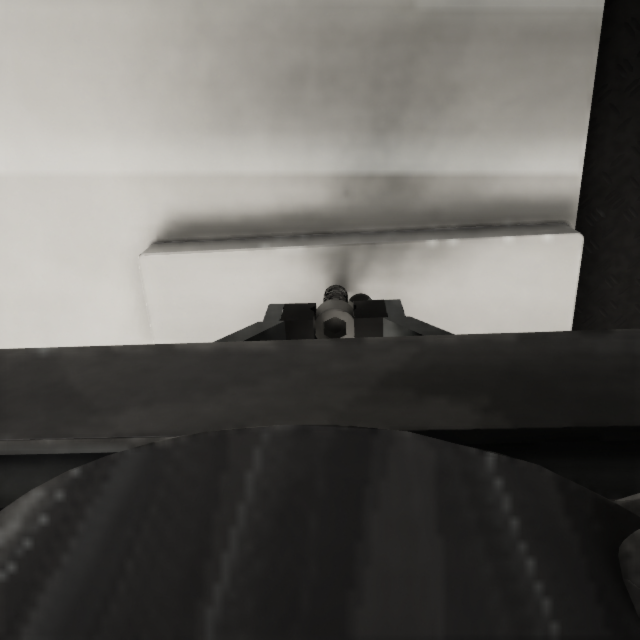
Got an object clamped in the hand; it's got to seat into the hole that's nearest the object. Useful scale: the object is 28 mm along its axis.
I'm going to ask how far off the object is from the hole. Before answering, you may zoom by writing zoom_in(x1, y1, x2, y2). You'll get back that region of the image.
zoom_in(270, 220, 400, 350)
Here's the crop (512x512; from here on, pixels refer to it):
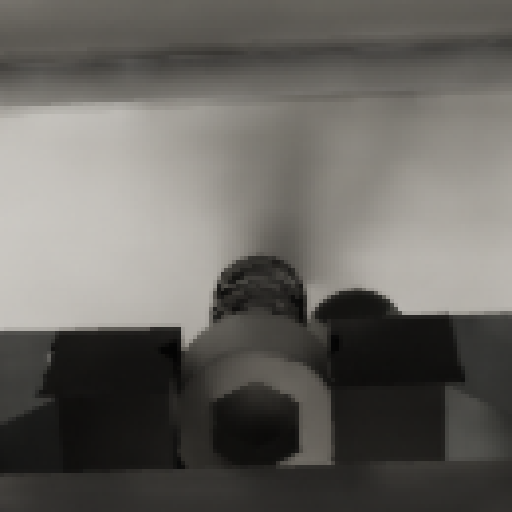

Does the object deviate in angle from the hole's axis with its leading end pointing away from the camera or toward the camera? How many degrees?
Toward, 0.4°

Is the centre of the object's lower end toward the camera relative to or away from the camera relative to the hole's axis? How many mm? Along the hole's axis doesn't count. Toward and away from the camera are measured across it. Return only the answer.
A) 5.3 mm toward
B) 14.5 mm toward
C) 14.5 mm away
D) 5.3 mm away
A

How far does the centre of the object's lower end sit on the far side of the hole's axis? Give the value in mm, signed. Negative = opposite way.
-5.3

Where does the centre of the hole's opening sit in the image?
(356, 337)

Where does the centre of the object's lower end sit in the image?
(258, 297)

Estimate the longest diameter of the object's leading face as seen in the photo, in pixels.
96 px

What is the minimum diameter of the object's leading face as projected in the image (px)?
88 px

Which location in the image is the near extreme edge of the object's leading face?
(254, 252)

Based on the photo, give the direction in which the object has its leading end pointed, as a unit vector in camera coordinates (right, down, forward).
[0.04, -0.39, 0.92]

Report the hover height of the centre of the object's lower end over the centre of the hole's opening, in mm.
2.1 mm

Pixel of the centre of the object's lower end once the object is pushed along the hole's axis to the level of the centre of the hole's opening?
(258, 289)
